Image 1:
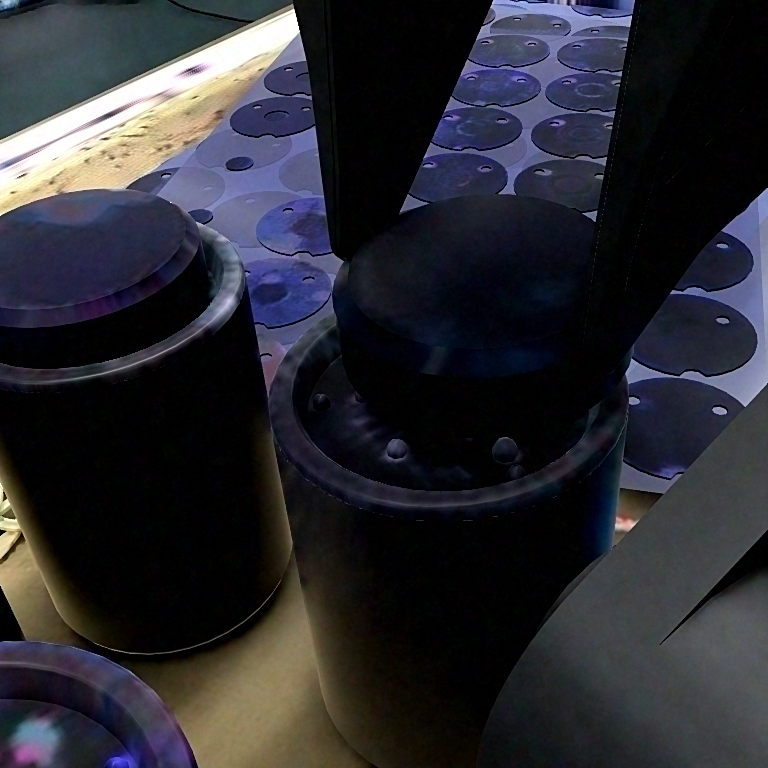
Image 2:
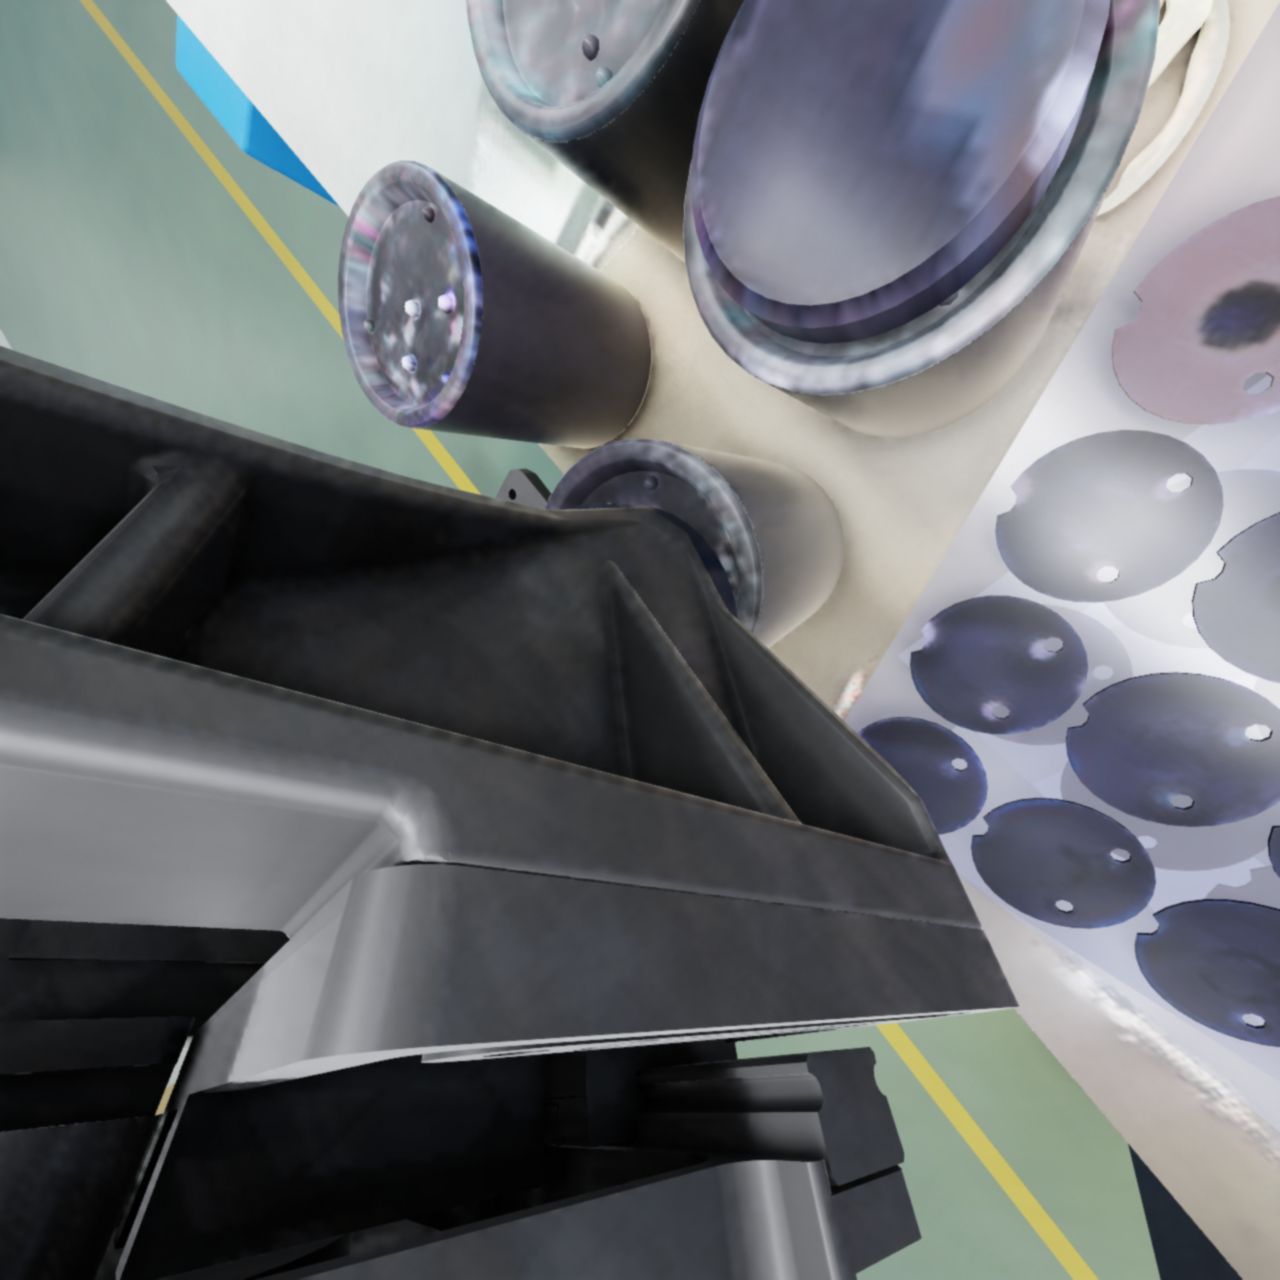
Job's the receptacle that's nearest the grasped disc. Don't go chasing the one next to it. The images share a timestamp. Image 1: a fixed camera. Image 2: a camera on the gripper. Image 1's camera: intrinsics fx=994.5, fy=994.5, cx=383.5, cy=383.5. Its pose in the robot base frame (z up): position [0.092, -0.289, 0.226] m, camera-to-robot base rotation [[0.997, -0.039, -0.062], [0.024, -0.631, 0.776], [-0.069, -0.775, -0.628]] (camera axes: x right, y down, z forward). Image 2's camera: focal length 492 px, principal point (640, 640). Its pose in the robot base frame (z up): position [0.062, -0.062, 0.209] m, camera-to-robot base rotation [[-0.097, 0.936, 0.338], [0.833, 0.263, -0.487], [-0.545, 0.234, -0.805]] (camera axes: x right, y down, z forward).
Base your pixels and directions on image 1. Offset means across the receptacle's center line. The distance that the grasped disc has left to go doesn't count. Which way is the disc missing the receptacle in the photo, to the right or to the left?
It's missing it to the right.
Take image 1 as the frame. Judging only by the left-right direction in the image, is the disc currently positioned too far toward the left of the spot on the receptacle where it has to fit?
No
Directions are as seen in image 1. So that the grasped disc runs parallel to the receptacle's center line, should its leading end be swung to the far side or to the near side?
near side
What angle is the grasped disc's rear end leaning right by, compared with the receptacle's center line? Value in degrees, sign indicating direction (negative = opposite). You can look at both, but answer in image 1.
-2
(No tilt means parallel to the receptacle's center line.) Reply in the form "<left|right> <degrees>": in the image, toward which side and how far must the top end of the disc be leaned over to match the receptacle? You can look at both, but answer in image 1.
right 2
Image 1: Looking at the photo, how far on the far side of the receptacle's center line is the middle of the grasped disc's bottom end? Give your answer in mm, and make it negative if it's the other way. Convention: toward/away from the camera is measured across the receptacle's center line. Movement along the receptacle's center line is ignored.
+6
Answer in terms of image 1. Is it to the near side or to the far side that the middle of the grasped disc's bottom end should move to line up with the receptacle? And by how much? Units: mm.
6 mm to the near side
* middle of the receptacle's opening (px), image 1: (445, 379)
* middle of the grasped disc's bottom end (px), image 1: (485, 337)
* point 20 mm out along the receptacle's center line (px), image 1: (442, 296)
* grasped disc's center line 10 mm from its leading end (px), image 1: (483, 297)
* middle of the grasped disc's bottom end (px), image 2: (632, 621)
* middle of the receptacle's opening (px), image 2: (629, 582)
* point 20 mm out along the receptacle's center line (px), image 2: (581, 594)
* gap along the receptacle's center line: 6 mm
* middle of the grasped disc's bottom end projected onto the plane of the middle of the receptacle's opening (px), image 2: (644, 617)
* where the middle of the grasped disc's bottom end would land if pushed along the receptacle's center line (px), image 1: (485, 359)
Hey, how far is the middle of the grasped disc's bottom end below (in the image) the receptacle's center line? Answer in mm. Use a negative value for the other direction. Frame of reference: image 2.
+10
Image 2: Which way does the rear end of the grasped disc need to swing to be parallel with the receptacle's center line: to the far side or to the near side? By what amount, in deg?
1° to the near side
